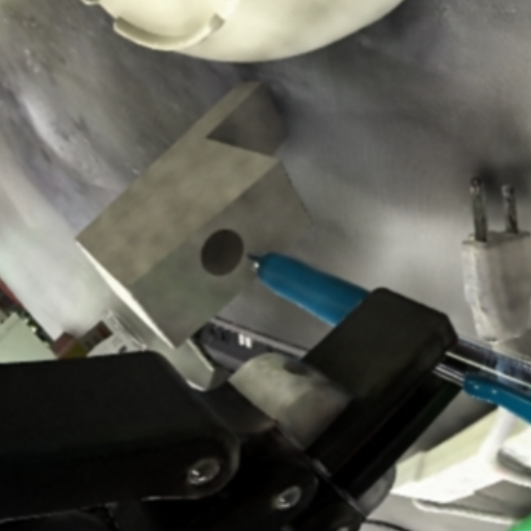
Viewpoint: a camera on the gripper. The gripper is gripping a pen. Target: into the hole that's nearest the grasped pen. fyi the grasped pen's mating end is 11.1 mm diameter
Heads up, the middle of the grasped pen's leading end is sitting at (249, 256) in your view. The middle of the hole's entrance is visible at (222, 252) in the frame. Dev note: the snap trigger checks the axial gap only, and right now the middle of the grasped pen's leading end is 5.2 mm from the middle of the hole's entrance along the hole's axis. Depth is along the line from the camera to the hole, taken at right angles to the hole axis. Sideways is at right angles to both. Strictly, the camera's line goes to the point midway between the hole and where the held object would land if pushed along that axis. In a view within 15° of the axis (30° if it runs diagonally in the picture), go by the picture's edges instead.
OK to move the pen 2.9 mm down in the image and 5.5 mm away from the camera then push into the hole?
Not yet. That move goes the wrong way. Swing the pen's tail end 4 degrees away from the camera, pivoting on its leading end. Shift the pen 2.9 mm down in the image and 5.5 mm towards the camera. Then slide it straight in.
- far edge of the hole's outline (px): (239, 262)
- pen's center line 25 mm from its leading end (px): (297, 281)
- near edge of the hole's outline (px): (204, 242)
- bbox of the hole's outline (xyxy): [200, 229, 243, 275]
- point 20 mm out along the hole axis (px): (261, 274)
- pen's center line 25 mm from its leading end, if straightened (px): (302, 283)
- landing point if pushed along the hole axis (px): (239, 251)
